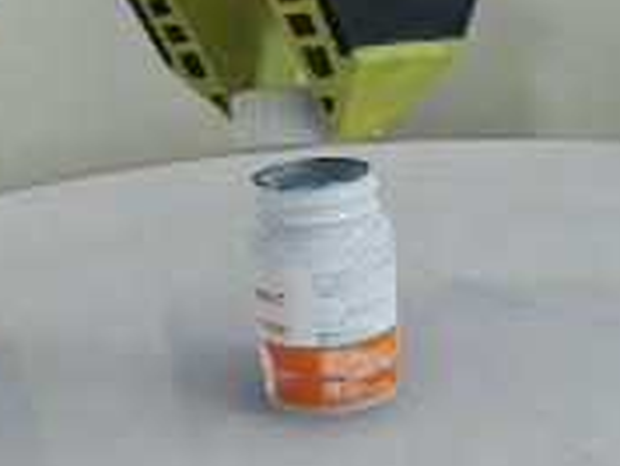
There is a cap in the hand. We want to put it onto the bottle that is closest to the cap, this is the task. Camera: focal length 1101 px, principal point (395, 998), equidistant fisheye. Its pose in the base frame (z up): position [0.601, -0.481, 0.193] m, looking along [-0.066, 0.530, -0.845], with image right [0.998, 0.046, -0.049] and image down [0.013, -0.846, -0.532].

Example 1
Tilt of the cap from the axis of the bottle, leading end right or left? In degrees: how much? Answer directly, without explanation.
0 degrees
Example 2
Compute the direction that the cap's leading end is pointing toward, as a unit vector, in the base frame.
[0.01, -0.10, -0.99]
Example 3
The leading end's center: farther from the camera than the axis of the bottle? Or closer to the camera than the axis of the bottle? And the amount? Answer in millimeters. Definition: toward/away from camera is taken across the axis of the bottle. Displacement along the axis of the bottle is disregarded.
Unclear from this view: probably between 14.0 mm closer and 5.0 mm farther. I'd look again from closer, or from another side.
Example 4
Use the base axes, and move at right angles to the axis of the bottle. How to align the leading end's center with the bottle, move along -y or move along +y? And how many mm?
Hard to tell from this view: probably between 15.0 mm -y and 2.0 mm +y. I'd look again from closer, or from another side.
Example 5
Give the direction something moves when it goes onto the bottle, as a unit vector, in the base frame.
[0.00, 0.00, -1.00]
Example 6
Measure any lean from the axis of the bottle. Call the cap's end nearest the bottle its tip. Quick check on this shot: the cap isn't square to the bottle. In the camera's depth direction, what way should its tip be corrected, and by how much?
Away from the camera, 6°
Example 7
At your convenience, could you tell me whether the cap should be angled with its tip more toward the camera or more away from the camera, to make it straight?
Away
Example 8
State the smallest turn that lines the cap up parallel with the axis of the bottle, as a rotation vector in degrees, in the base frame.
[6, 1, 0]
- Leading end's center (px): (308, 135)
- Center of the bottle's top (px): (312, 171)
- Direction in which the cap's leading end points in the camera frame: [0.05, 0.62, 0.78]
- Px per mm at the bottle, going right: 3.5
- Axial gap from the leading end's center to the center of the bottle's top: 11.7 mm
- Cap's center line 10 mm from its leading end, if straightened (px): (305, 104)
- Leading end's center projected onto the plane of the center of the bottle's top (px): (312, 170)
